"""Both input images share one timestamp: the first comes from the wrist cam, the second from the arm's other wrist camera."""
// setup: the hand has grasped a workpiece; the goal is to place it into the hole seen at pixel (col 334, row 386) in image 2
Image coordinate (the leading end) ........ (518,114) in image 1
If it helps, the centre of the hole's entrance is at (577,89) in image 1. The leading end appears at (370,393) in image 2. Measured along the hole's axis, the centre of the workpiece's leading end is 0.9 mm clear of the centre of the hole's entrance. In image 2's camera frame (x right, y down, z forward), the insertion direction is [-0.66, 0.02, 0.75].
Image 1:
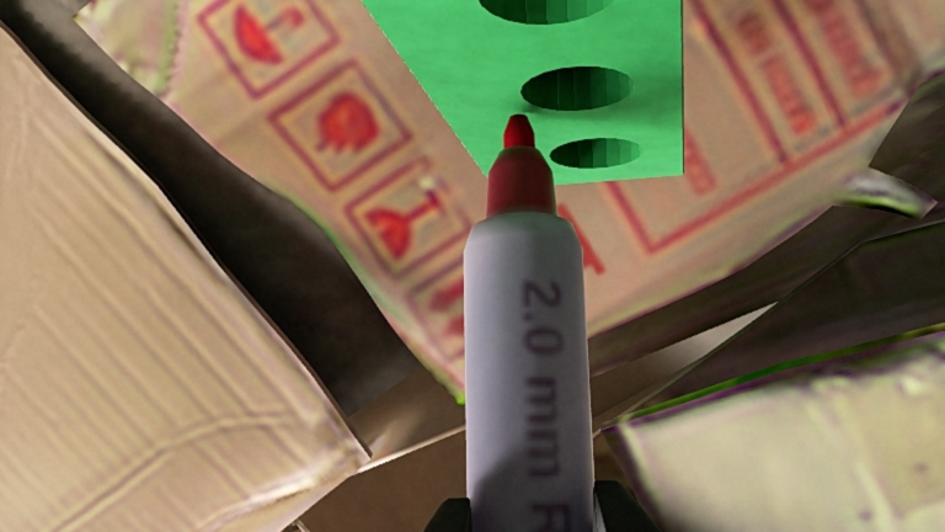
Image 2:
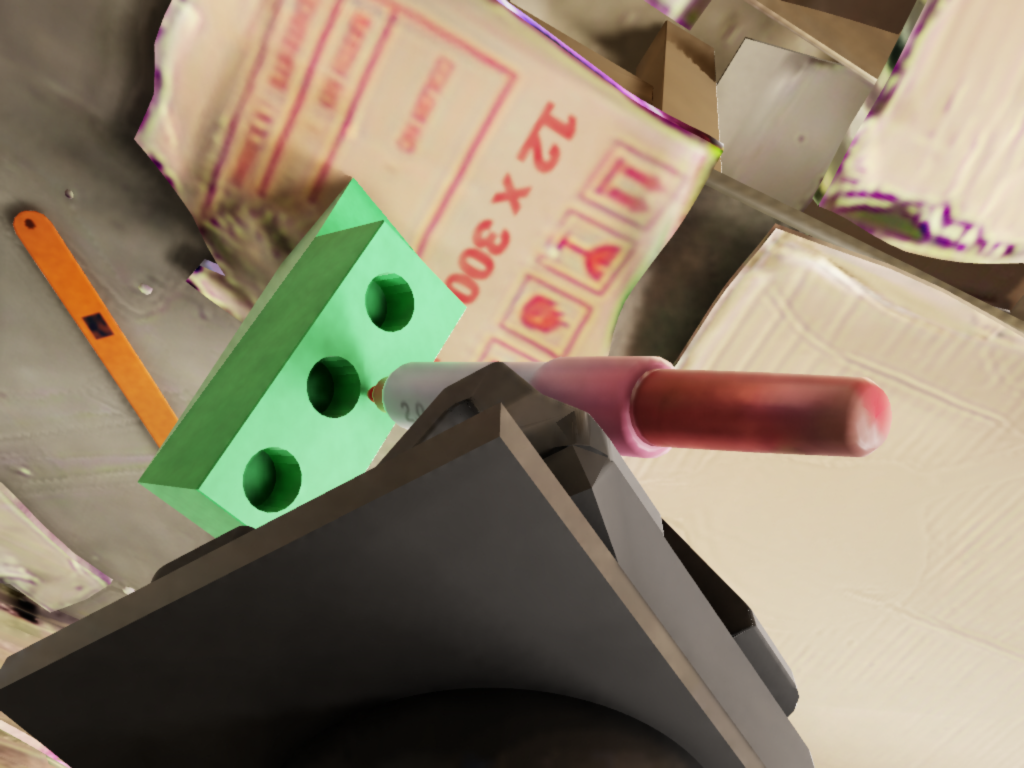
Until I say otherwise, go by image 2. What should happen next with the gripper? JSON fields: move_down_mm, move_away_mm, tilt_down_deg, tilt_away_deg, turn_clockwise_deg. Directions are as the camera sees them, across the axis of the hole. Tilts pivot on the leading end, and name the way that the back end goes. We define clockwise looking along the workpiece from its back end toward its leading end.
{"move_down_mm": -2.0, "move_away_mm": -9.8, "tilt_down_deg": -2, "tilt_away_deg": 3, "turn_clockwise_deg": 0}
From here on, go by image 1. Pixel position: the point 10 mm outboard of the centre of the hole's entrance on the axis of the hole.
(580,161)
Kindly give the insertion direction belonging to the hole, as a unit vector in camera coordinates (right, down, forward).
[-0.01, -0.98, 0.21]
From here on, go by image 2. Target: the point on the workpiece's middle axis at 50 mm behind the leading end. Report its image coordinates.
(492,399)
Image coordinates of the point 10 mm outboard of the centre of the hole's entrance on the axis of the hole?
(356,386)
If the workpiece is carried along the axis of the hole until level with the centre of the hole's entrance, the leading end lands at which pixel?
(368,394)
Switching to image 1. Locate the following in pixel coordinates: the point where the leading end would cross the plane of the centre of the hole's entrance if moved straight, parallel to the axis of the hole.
(518,108)
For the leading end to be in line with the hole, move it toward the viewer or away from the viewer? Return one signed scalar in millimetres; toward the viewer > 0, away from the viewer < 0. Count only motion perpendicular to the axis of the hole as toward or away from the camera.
+6
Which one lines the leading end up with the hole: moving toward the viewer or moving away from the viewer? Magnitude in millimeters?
Toward, 6 mm
